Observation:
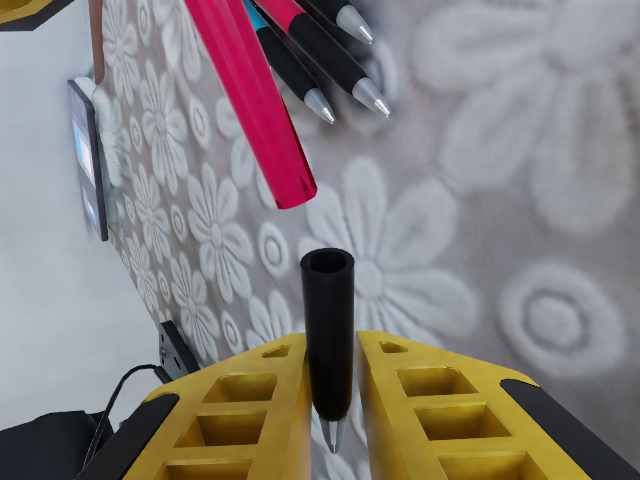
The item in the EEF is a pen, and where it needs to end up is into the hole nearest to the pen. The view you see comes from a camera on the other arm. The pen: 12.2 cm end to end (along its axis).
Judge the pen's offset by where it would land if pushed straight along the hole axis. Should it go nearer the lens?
No
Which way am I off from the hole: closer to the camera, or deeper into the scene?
Closer to the camera.
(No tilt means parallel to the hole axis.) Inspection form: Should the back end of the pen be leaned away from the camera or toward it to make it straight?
The back end should be leaned 7° toward the camera.
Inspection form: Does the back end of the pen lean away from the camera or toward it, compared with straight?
The back end leans 7° away from the camera.
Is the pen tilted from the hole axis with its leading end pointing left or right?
Right
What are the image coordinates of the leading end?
(298, 199)
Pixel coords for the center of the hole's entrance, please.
(328, 261)
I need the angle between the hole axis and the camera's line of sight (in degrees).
59°
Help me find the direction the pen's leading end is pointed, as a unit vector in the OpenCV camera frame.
[0.36, 0.86, 0.35]
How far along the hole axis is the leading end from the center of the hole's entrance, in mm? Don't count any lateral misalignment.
13.9 mm
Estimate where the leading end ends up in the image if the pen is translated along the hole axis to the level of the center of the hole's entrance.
(303, 270)
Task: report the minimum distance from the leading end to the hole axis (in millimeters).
5.3 mm
